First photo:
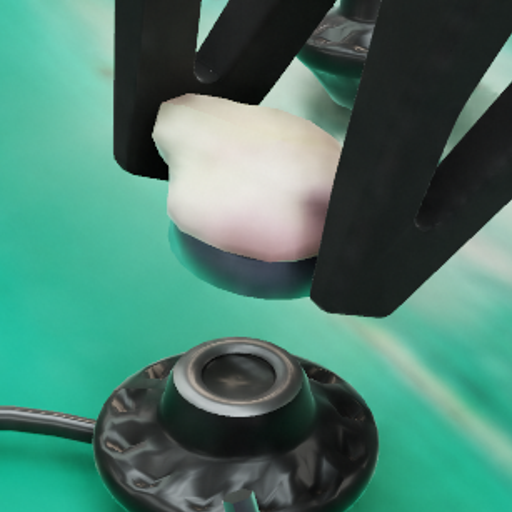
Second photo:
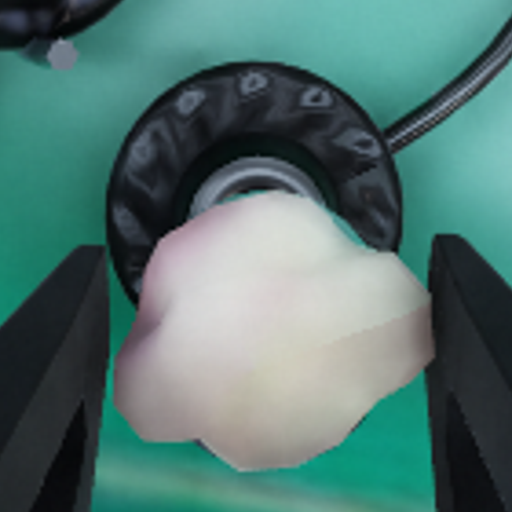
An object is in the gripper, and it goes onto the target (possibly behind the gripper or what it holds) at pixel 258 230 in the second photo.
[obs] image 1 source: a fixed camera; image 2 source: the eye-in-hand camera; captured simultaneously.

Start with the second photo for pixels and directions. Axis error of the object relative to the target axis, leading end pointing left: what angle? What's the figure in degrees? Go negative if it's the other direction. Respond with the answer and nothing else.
-4
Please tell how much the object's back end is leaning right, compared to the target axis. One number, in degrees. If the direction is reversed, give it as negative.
-4
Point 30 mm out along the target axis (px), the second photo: (272, 296)
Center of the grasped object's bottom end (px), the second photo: (267, 309)
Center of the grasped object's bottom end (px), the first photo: (262, 244)
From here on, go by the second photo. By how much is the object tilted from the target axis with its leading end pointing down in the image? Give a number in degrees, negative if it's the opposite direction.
-4
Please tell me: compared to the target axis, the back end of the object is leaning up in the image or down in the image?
Down
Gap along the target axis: 19.8 mm
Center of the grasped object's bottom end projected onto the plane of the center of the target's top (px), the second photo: (258, 264)
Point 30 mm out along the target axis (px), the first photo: (240, 189)
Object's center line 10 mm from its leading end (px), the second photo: (265, 346)
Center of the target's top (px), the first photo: (238, 372)
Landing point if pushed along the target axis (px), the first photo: (260, 360)
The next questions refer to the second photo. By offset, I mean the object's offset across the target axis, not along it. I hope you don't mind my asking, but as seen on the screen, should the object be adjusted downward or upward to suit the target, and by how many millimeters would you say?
Upward, 4.0 mm
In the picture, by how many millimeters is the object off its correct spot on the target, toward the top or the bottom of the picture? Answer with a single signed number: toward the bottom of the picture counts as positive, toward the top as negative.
+4.0 mm
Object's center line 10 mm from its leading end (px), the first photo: (271, 181)
